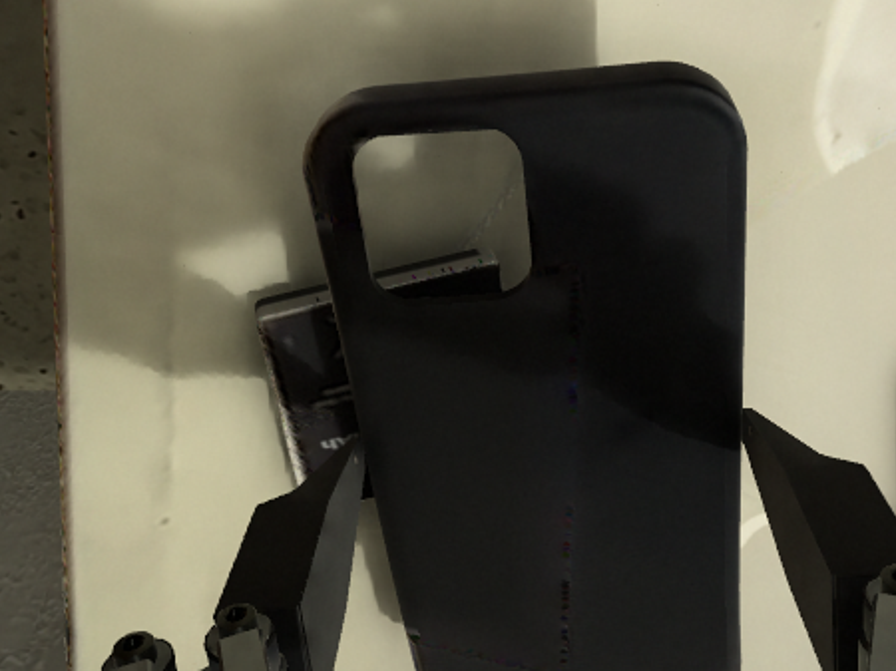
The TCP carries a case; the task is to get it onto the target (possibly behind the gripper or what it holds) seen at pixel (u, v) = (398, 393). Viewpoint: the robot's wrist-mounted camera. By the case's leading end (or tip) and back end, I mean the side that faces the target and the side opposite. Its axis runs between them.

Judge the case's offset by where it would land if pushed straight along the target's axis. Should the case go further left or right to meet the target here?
left

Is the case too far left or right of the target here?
right

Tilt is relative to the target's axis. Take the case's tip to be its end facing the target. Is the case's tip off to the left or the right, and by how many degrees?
The right, 16°

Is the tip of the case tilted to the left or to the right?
The tip is tilted to the right.

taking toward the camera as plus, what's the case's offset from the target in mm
-10.0 mm
